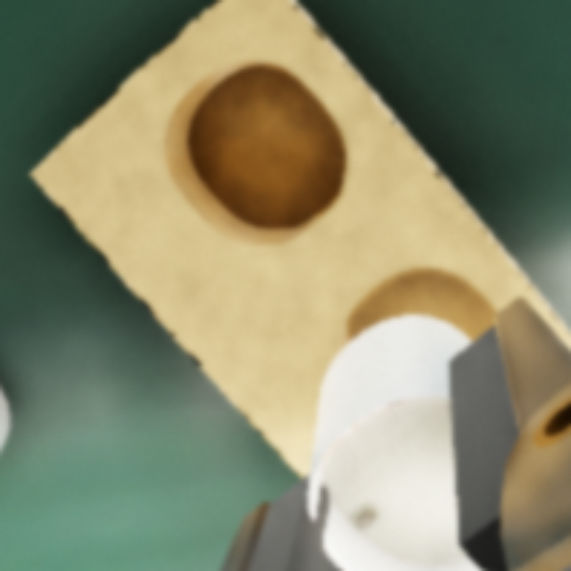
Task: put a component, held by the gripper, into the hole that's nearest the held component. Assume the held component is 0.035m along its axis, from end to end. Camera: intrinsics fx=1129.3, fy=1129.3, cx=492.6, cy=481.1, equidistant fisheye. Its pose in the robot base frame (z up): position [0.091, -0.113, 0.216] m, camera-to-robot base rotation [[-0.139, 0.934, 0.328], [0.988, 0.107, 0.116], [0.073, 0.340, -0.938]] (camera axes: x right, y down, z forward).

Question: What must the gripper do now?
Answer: Swing the component's back end 2° left and 5° toward the top of the picture, pivoting on its leading end. Shift the component 2.2 mm right. Then push it straight in.
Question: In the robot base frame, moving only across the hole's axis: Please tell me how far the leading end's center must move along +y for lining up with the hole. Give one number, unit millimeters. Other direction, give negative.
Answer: +2.1
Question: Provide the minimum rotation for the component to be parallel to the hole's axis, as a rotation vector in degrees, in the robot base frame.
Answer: [3, -4, 0]
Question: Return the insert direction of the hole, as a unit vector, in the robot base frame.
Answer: [0.00, 0.00, -1.00]
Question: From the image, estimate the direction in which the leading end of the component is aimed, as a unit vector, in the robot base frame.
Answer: [-0.07, -0.05, -1.00]
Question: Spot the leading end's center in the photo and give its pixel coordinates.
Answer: [419, 410]
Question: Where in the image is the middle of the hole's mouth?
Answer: [430, 358]
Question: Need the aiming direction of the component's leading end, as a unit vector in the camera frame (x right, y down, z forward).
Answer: [-0.11, -0.41, 0.90]
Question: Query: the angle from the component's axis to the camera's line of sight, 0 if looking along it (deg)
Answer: 21
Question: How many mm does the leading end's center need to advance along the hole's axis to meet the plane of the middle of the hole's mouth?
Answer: Can't tell exactly when looking along the axis: roughly 14 to 35 mm. A side view would settle it.
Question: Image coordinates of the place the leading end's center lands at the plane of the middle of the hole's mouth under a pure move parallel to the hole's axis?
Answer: [417, 361]
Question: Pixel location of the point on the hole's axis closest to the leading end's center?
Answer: [434, 406]
